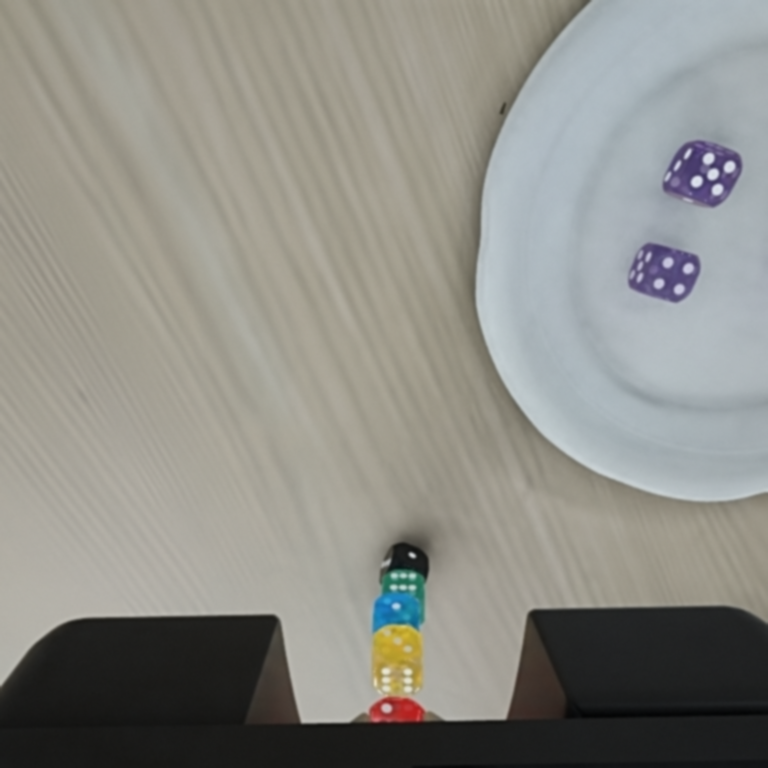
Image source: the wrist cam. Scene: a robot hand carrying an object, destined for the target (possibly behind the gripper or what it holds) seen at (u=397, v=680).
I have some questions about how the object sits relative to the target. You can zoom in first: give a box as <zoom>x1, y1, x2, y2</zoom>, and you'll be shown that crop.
<zoom>340, 628, 480, 768</zoom>
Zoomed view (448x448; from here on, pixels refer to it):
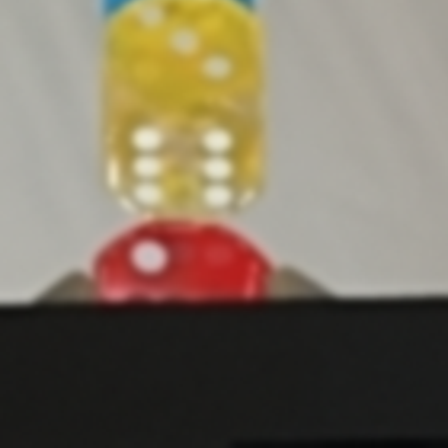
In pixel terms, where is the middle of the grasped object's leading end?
(178, 278)
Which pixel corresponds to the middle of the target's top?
(182, 168)
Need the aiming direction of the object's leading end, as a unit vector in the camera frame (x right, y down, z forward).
[0.00, -0.36, 0.93]
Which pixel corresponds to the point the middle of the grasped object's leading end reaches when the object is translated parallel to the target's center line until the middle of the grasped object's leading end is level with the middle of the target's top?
(181, 174)
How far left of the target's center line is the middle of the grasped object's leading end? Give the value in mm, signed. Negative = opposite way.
0.1
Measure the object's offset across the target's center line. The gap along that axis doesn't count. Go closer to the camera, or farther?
Closer.
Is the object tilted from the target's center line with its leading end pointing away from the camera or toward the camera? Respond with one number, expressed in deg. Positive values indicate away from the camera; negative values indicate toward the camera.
-2
